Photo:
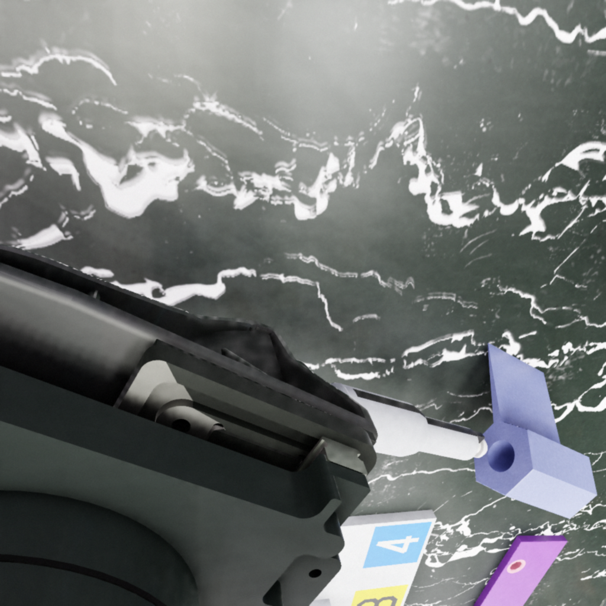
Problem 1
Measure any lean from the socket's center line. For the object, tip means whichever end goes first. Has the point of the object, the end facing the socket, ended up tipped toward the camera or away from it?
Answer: Away from it

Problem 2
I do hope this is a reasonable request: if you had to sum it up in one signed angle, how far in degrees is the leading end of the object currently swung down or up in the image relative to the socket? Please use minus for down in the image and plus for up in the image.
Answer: +5°

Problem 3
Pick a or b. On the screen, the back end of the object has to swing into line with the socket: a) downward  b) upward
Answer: b
